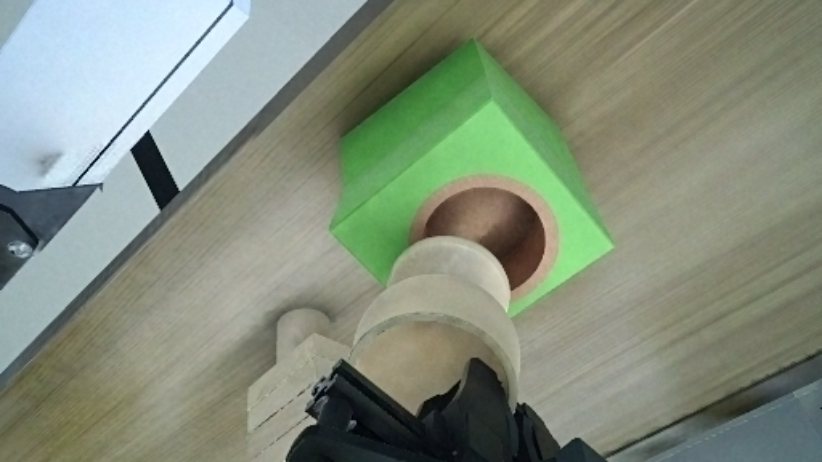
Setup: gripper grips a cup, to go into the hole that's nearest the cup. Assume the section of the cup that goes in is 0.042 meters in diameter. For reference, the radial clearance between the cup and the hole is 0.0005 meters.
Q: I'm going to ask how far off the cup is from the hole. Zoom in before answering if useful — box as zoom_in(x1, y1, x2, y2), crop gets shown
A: zoom_in(300, 100, 660, 460)
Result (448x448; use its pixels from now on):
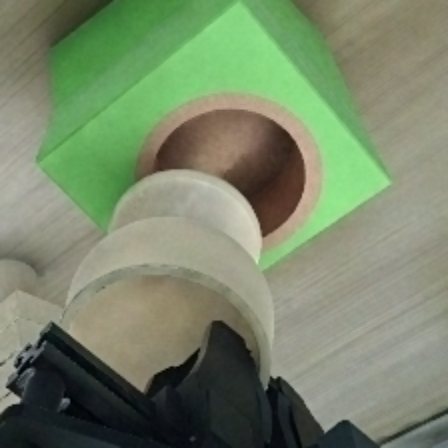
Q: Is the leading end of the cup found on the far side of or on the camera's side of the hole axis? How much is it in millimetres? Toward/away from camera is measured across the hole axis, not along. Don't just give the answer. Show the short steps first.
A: Leading end at (184, 238), hole at (228, 179)
Gap along the axis ≈ 11.6 mm
Pushed straight in, it lands at (183, 218)
Its miss has a component of 35.7 px away from the camera
Scale that way ≈ 3.11 px/mm
Offset = 35.7 / 3.11 = 11.5 mm
Final answer: far side, 11.5 mm
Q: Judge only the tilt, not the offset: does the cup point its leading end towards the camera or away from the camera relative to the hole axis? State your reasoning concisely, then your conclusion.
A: If it were straight, the cup would be seen about 31° from end-on
It's seen about 28° from end-on
Its tail end leans 31 - 28 = 3° towards the camera, so its leading end points away from the camera
Final answer: away
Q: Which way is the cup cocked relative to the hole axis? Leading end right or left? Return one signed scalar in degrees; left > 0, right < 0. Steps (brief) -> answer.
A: Leading end at (184, 238)
50 mm back along its center line: (165, 342)
If it were straight, that would be at (185, 353)
The difference has a component of 19.0 px left
At about 4.53 px/mm, that's 19.0 / 4.53 = 4.2 mm
Its tail end leans asin(4.2 / 50) = 5° that way, so its leading end points right
Final answer: -5
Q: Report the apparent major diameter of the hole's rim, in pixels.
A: 154 px
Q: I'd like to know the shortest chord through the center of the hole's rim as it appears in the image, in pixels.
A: 136 px
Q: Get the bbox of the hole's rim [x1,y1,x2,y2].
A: [151, 108, 305, 245]
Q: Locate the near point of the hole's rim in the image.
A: (224, 108)
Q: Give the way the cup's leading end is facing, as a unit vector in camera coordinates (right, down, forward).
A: [0.13, -0.38, 0.92]
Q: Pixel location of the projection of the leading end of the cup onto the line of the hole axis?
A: (230, 198)
